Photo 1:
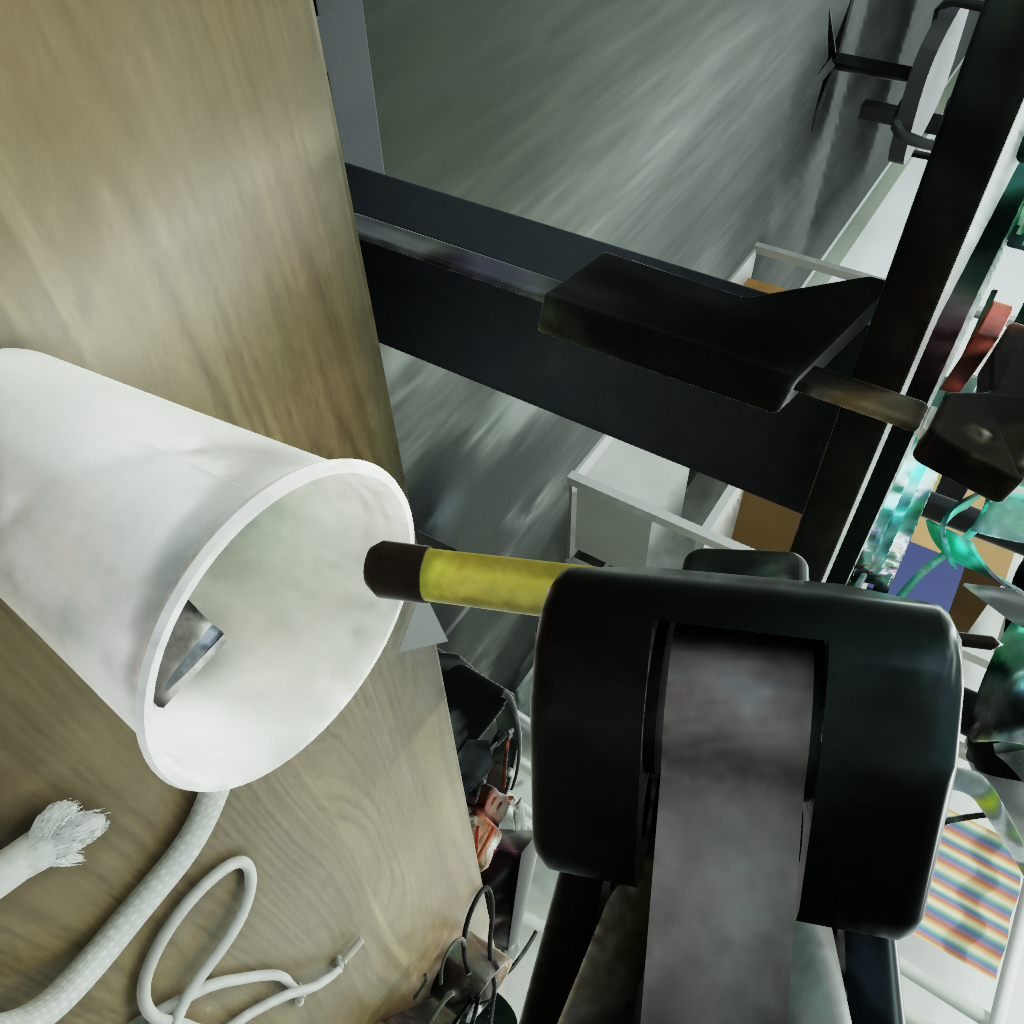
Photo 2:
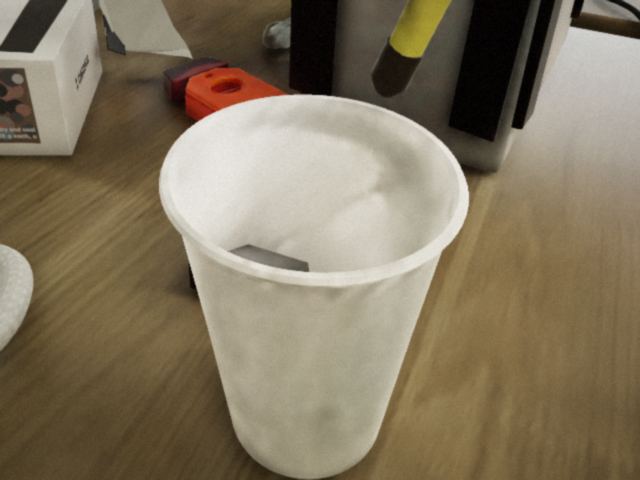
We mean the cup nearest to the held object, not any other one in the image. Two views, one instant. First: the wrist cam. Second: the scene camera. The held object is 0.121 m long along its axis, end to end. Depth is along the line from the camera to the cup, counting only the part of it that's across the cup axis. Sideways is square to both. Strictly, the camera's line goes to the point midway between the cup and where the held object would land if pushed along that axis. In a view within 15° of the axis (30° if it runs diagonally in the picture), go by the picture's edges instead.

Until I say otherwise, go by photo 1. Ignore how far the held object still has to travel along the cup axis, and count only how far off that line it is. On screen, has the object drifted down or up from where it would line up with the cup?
Up

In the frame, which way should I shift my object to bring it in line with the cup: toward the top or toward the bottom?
bottom

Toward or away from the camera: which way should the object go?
Away from the camera

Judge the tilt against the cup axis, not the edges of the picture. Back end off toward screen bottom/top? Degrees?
Toward screen top, 18°

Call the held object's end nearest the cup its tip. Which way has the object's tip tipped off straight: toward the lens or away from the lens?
Toward the lens, by 3°.
